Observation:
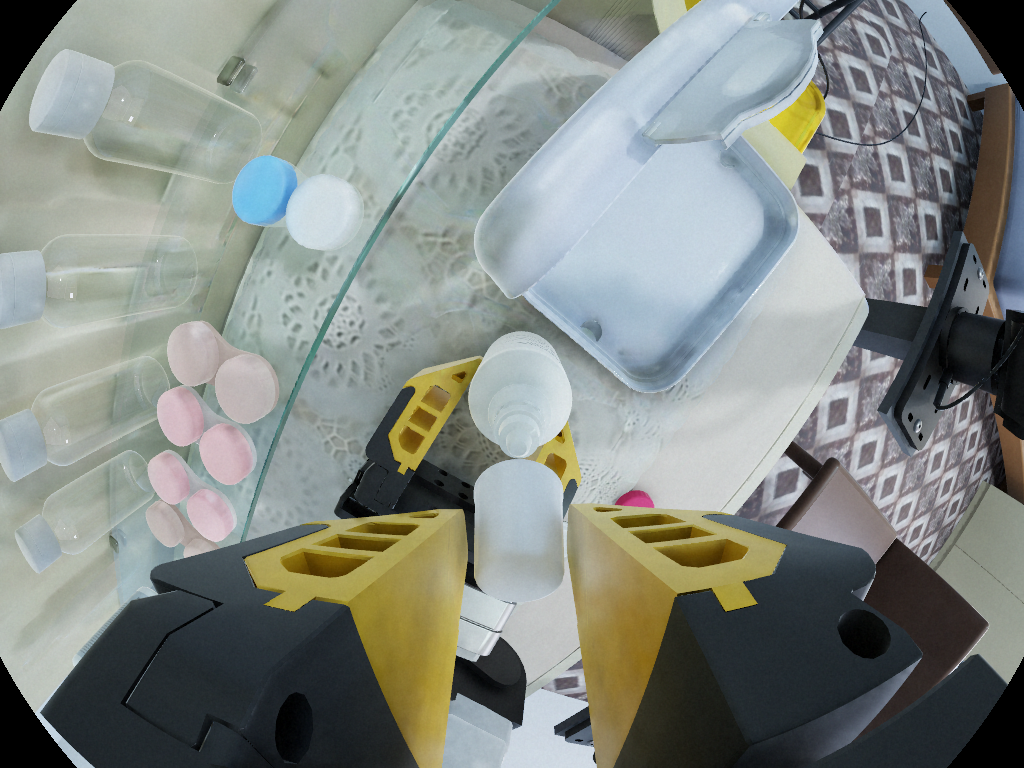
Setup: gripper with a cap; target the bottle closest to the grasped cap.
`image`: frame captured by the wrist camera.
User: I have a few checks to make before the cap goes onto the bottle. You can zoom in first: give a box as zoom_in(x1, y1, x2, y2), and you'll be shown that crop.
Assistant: zoom_in(440, 380, 630, 570)
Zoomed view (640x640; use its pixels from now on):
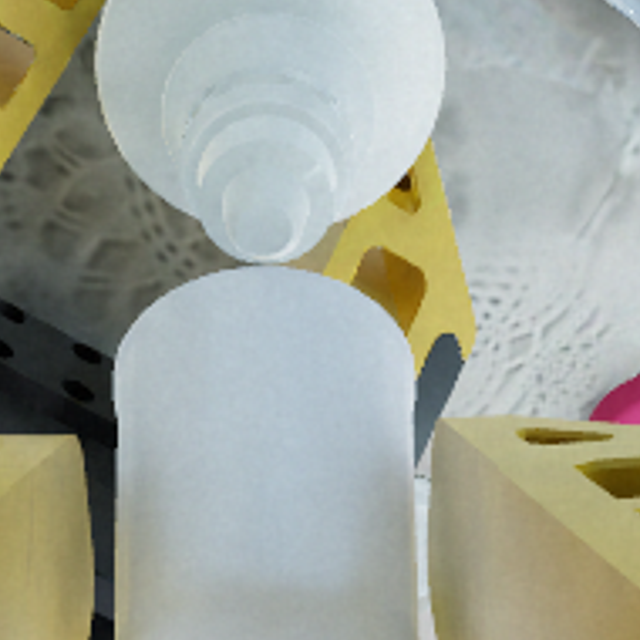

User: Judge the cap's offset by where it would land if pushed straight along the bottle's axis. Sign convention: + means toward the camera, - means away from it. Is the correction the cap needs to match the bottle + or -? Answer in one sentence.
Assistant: The correction is +.

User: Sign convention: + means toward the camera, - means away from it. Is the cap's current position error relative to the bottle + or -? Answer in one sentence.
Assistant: The error is -.

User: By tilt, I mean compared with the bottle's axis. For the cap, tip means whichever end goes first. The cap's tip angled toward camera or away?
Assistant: toward

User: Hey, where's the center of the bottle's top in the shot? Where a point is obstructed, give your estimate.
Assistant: [264, 230]

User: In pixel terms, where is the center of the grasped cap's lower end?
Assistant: [264, 382]

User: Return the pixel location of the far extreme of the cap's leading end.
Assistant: [263, 487]

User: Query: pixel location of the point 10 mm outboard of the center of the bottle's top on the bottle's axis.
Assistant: [264, 279]

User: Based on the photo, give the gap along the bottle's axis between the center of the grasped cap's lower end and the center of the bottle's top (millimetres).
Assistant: 14

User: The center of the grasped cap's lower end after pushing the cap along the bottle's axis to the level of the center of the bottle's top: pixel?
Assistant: [264, 304]
